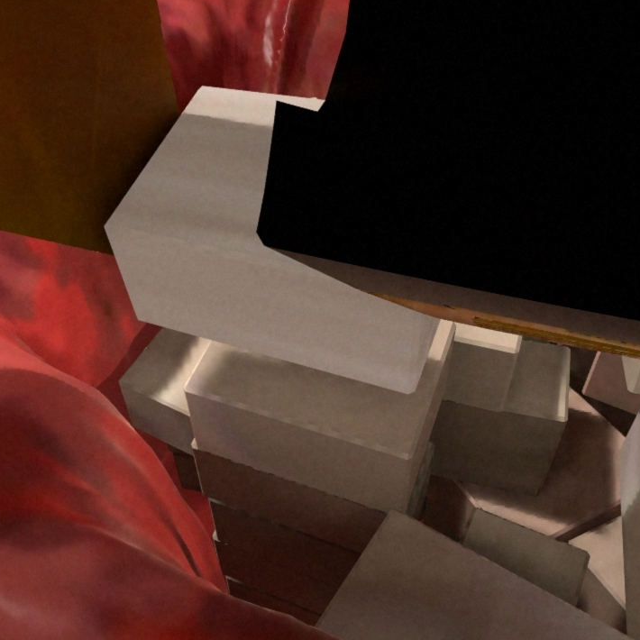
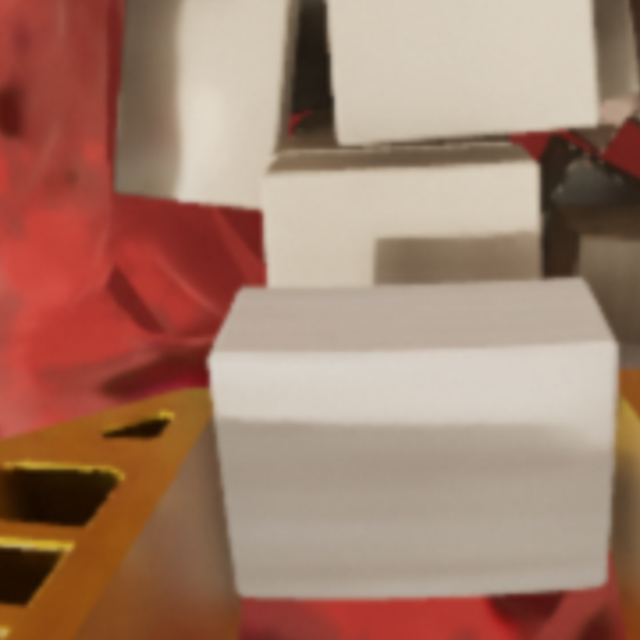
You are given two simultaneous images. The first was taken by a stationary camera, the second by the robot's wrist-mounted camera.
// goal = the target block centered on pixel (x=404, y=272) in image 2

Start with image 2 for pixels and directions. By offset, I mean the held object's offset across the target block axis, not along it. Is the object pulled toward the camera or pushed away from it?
pushed
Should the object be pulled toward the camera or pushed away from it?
pulled
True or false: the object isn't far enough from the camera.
False
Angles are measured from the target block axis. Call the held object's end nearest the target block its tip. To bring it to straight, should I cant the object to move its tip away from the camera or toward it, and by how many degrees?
Tip away from the camera, 4°
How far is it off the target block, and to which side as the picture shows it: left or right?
0.6 mm to the right
